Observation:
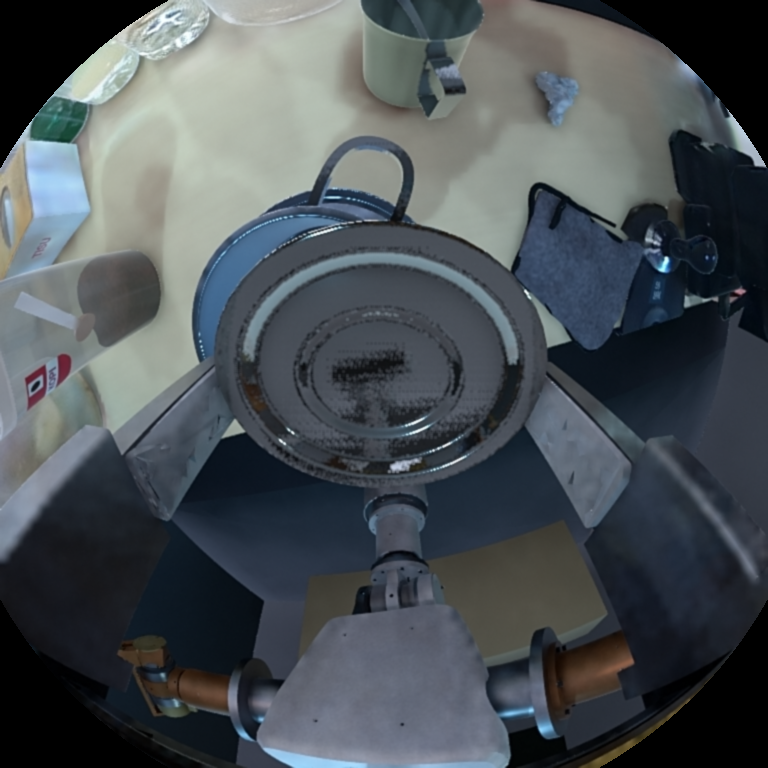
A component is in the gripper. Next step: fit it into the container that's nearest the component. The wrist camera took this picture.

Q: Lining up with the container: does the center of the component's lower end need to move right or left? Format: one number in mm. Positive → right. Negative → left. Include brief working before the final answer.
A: Leading end at (380, 379), container at (303, 341)
Gap along the axis ≈ 12.2 mm
Pushed straight in, it lands at (379, 359)
Its miss has a component of 78.4 px right
Scale that way ≈ 3.75 px/mm
Offset = 78.4 / 3.75 = 20.9 mm
Answer: -20.9
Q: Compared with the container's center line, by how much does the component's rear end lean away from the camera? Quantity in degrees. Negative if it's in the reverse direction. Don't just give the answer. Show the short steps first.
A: If it were straight, the component would be seen about 26° from end-on
It's seen about 40° from end-on
Its rear end leans 40 - 26 = 14° farther from the camera, so its leading end points closer to the camera
Answer: 14
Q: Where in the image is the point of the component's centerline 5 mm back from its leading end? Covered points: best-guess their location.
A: (379, 393)
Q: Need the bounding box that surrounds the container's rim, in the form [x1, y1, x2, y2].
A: [199, 217, 425, 438]
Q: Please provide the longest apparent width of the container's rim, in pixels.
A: 230
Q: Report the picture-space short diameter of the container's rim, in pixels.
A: 218
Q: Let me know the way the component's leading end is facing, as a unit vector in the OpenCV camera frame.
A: [0.01, -0.65, 0.76]
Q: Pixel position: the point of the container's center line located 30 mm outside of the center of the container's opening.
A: (267, 396)
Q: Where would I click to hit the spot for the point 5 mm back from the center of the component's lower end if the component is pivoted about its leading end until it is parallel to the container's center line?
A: (380, 389)
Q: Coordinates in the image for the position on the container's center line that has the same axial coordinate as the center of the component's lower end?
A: (292, 358)
